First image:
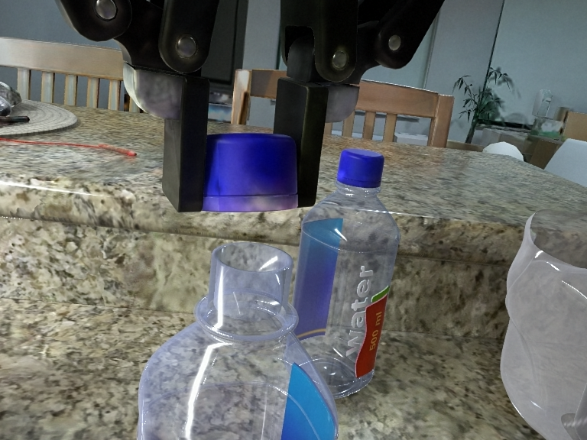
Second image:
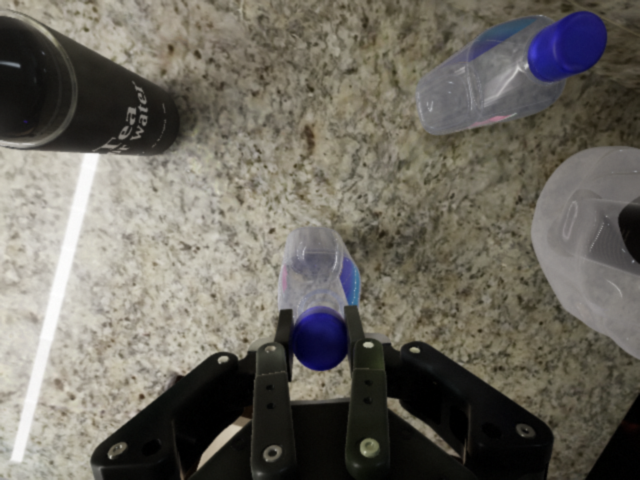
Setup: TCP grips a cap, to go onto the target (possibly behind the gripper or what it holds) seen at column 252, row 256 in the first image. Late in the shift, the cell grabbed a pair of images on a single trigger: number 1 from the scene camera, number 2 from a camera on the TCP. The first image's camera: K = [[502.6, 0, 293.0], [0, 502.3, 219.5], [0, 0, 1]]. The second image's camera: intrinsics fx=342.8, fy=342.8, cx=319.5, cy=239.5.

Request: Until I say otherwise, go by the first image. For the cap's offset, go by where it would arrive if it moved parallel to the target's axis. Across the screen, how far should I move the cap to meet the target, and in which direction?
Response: 3 mm to the right

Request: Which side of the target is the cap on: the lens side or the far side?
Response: the far side

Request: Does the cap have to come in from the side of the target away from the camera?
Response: Yes

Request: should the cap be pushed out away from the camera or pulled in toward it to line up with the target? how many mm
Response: pulled in toward the camera, 1 mm

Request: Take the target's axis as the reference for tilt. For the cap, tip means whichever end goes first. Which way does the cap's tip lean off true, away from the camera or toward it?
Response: Toward

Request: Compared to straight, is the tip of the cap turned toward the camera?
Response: Yes

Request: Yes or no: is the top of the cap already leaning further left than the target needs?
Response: yes

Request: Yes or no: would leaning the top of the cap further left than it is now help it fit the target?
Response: no
